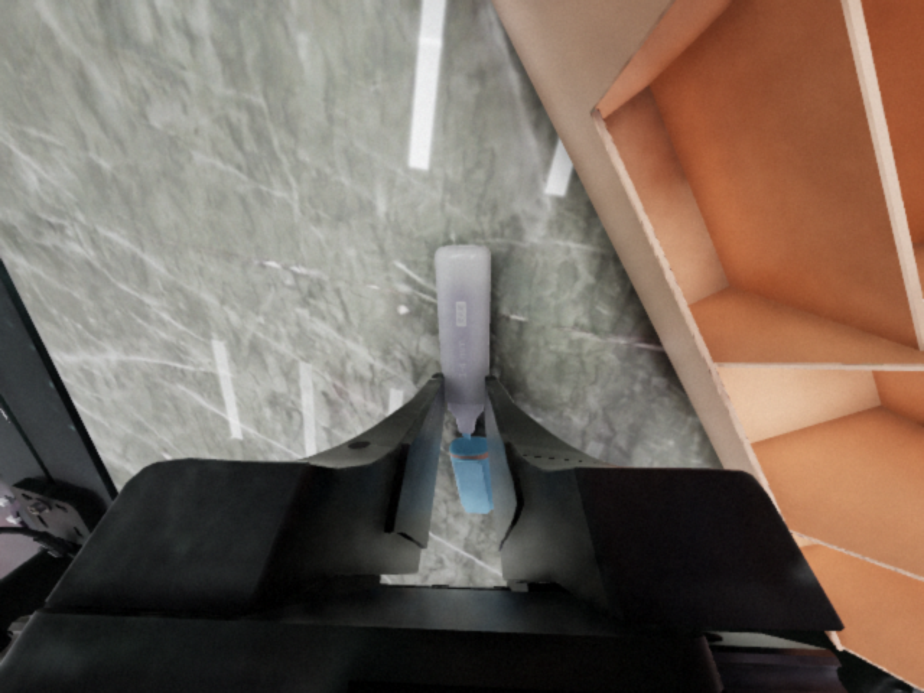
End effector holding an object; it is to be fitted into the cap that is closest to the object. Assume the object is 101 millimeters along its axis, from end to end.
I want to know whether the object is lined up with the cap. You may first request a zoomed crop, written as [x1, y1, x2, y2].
[410, 340, 560, 490]
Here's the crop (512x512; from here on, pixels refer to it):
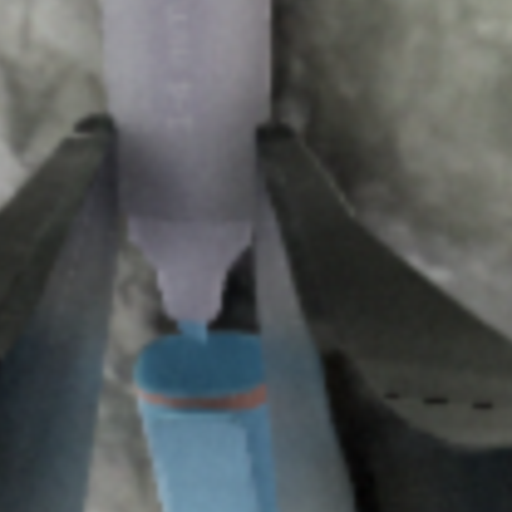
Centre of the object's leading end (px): (198, 338)
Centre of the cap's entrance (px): (202, 362)
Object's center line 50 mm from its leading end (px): (193, 63)
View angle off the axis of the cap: 49°
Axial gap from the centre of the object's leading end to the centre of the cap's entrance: 5.1 mm
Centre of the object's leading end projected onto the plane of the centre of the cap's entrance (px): (203, 363)
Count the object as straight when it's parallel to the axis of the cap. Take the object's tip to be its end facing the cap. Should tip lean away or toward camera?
toward
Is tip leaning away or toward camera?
away
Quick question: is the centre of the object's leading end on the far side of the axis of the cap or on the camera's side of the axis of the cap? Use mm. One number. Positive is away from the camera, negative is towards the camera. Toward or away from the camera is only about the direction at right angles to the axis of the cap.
-0.2
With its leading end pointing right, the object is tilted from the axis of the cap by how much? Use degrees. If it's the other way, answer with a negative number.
-8
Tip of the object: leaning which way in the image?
Left
